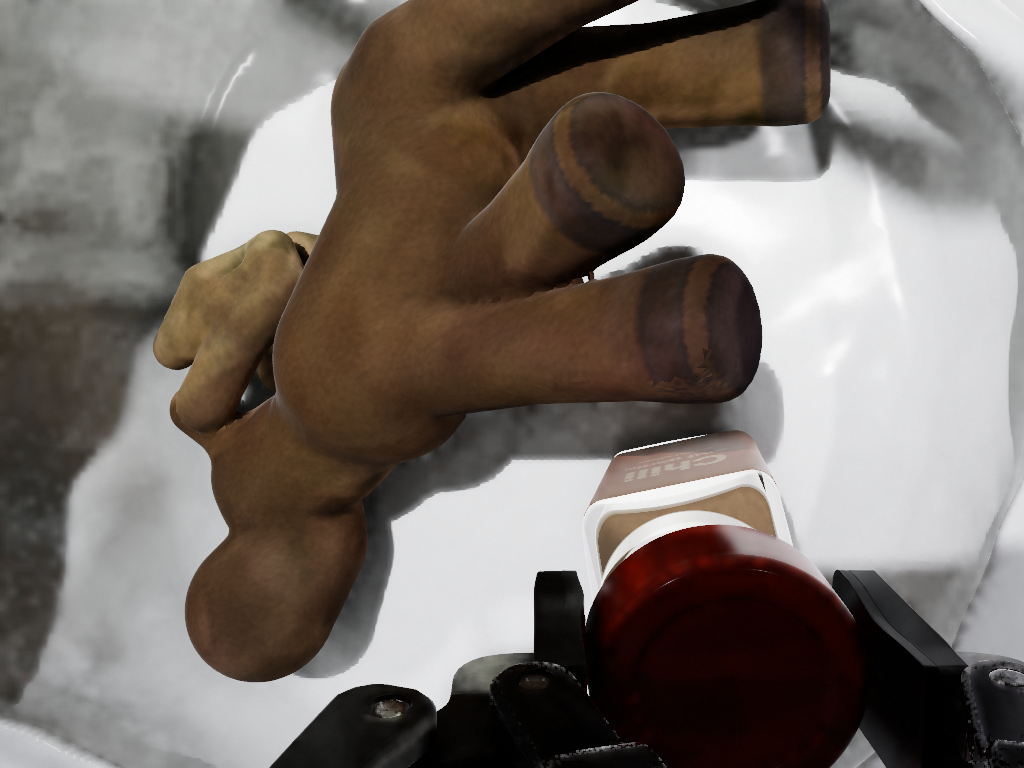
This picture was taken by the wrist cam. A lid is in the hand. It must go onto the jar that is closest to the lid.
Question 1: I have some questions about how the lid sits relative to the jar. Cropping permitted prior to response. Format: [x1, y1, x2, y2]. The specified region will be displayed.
[470, 318, 920, 768]
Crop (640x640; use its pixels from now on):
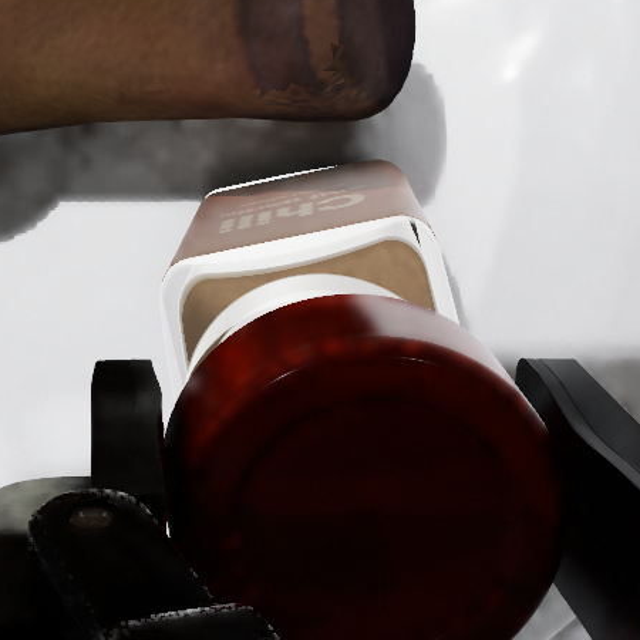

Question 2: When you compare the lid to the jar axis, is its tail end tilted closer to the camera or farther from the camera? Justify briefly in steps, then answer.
Leading end at (344, 464)
10 mm back along its center line: (361, 506)
If it were straight, that would be at (346, 495)
The difference has a component of 11.1 px farther from the camera
At about 8.62 px/mm, that's 11.1 / 8.62 = 1.3 mm
Its tail end leans asin(1.3 / 10) = 7° that way, so its leading end points closer to the camera
So: farther

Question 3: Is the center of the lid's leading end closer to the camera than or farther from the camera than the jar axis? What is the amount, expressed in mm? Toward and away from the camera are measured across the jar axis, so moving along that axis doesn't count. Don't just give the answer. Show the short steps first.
Leading end at (344, 464), jar at (323, 443)
Gap along the axis ≈ 9.6 mm
Pushed straight on, it lands at (342, 438)
Its miss has a component of 5.5 px closer to the camera
Scale that way ≈ 7.63 px/mm
Offset = 5.5 / 7.63 = 0.7 mm
So: closer, 0.7 mm

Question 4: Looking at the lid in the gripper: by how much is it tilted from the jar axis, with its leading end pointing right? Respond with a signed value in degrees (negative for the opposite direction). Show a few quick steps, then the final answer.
Leading end at (344, 464)
10 mm back along its center line: (361, 506)
If it were straight, that would be at (346, 495)
The difference has a component of 15.2 px right
At about 9.03 px/mm, that's 15.2 / 9.03 = 1.7 mm
Its tail end leans asin(1.7 / 10) = 10° that way, so its leading end points left
So: -10

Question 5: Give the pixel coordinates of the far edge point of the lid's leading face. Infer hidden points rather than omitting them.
(346, 630)

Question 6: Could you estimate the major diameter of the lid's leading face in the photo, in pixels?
370 px

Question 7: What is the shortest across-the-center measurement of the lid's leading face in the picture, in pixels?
332 px

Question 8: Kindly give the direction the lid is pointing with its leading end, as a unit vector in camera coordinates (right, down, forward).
[0.02, -0.19, 0.98]

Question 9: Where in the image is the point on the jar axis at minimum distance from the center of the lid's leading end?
(323, 470)
